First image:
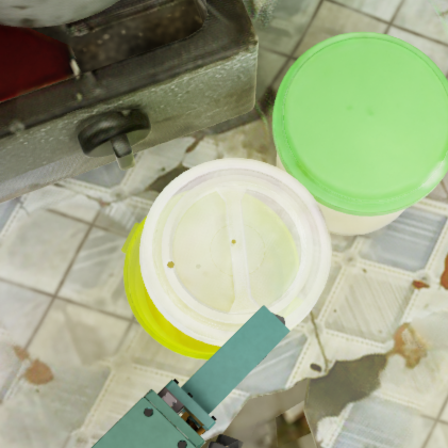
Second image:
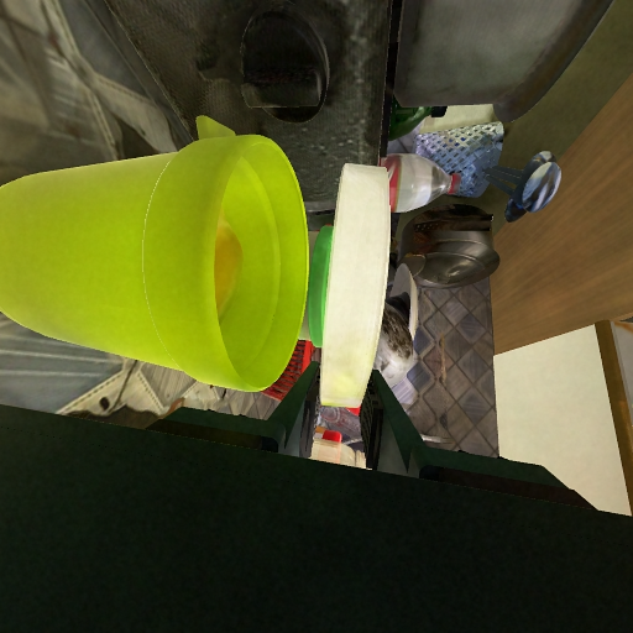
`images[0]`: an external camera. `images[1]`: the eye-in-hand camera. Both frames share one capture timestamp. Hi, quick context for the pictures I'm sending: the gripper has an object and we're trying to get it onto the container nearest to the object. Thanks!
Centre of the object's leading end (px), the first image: (236, 254)
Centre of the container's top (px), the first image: (212, 271)
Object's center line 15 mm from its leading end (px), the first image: (238, 249)
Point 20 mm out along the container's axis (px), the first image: (212, 267)
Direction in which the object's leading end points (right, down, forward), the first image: [-0.24, 0.24, 0.94]
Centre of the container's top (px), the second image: (281, 275)
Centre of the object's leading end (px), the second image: (333, 290)
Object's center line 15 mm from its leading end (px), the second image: (358, 293)
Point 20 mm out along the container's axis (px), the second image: (317, 278)
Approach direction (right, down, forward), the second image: [-0.98, -0.09, 0.20]
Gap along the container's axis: 26.5 mm
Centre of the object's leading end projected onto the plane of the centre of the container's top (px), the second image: (290, 287)
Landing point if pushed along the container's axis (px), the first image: (236, 259)
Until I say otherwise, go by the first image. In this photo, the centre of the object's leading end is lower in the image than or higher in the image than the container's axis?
Higher
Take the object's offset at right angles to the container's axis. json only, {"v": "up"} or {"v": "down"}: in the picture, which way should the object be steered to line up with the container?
{"v": "down"}
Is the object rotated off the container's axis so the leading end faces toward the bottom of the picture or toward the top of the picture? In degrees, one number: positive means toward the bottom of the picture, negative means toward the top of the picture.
4
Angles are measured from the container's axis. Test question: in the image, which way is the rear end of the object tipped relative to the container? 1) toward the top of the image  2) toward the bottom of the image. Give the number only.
1
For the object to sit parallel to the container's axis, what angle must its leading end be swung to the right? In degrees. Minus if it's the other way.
5
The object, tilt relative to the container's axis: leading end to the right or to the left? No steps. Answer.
Left
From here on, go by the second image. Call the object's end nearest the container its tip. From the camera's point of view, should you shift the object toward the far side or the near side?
The near side
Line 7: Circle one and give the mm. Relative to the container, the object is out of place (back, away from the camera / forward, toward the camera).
Back, away from the camera, 16.9 mm
